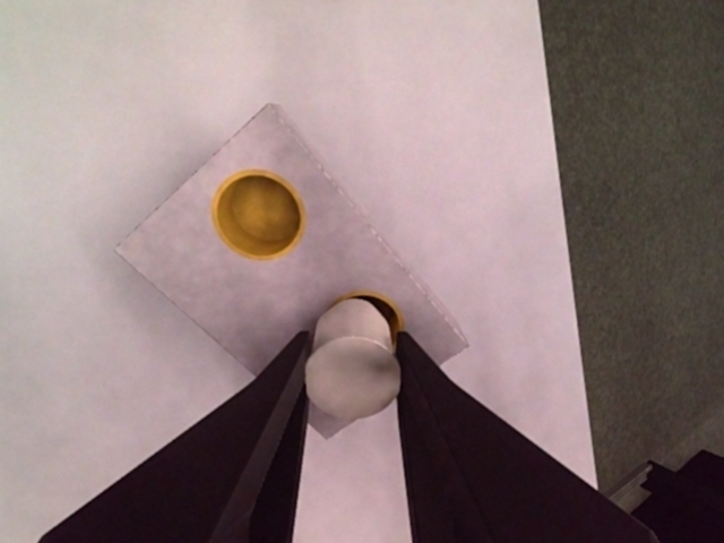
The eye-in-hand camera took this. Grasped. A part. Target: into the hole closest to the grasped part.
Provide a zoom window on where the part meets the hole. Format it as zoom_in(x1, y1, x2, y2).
zoom_in(270, 280, 440, 450)
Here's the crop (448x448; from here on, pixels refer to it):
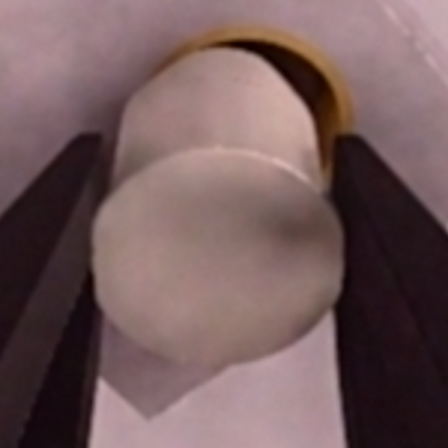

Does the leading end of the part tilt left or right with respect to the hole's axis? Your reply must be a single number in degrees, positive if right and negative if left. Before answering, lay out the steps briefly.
Leading end at [217, 135]
20 mm back along its center line: [216, 228]
If it were straight, that would be at [218, 231]
The difference has a component of 1.5 px left
At about 9.25 px/mm, that's 1.5 / 9.25 = 0.2 mm
Its back end leans asin(0.2 / 20) = 1° that way, so its leading end points right
So: 1

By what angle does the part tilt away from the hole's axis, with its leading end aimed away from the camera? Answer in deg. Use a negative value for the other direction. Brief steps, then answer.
If it were straight, the part would be seen about 31° from end-on
It's seen about 30° from end-on
Its back end leans 31 - 30 = 1° toward the camera, so its leading end points away from the camera
So: 1

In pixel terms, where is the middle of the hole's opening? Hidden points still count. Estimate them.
[244, 126]

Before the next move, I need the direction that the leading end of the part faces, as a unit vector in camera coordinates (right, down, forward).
[-0.02, -0.36, 0.93]

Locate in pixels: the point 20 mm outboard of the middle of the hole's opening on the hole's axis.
[250, 217]

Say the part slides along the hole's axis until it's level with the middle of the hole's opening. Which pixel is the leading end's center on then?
[217, 126]

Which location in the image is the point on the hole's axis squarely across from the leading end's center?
[245, 135]
